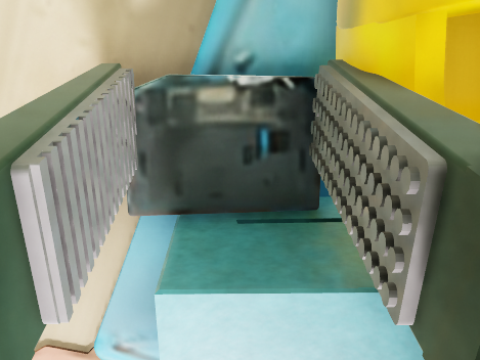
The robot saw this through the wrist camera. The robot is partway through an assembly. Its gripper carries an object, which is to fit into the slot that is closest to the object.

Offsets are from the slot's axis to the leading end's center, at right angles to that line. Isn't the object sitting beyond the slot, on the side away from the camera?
Yes
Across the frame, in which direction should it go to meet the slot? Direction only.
right
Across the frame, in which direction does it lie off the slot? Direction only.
left
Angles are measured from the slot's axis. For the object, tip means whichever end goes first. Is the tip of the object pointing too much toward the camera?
Yes
